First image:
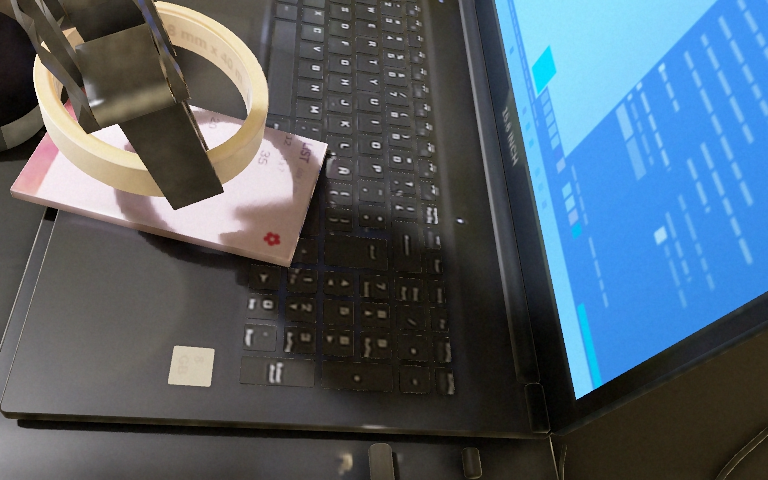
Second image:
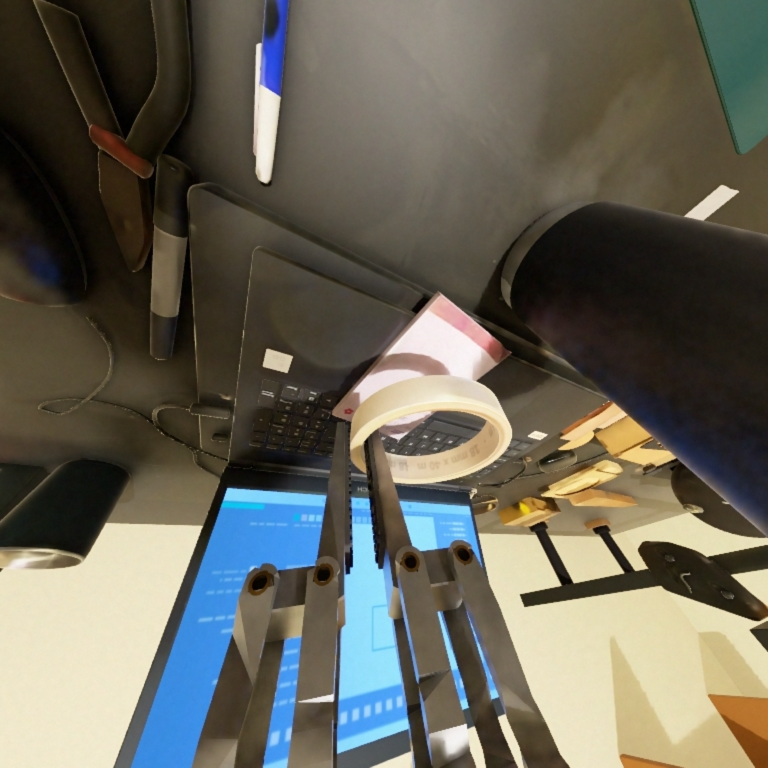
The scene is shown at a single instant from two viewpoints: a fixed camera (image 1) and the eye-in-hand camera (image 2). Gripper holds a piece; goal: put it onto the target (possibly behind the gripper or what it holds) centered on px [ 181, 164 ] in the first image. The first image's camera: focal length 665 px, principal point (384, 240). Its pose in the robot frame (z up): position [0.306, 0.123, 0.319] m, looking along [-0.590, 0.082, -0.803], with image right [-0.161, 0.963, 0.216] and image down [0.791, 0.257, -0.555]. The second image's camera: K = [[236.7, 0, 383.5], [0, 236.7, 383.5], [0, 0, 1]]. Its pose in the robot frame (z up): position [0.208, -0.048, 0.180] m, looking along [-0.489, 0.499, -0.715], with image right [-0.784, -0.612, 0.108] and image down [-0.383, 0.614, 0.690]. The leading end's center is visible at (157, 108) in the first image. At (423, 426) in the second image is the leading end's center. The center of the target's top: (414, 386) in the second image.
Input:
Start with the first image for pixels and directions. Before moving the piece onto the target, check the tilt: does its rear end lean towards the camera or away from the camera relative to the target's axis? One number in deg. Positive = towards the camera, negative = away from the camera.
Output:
5
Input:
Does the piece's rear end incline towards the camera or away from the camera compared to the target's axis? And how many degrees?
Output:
Towards, 5°
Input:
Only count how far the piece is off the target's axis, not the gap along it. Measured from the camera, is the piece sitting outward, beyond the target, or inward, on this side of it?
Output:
Inward
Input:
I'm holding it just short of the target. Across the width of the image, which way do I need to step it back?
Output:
To the right.
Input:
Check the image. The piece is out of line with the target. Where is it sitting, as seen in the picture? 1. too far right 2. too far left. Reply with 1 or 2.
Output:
2
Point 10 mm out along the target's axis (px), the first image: (181, 151)
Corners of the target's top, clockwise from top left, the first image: (82, 74), (328, 142), (292, 264), (6, 190)
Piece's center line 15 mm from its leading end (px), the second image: (426, 445)
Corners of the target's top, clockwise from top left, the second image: (441, 292), (512, 353), (399, 440), (329, 415)
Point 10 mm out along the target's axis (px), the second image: (417, 395)
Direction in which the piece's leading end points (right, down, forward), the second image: [-0.02, -0.69, 0.72]
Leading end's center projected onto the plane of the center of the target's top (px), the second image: (409, 377)
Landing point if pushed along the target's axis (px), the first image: (163, 177)
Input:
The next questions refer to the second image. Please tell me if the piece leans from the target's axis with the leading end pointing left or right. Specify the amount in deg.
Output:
Right, 5°
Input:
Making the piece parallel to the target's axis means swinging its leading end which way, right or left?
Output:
Left
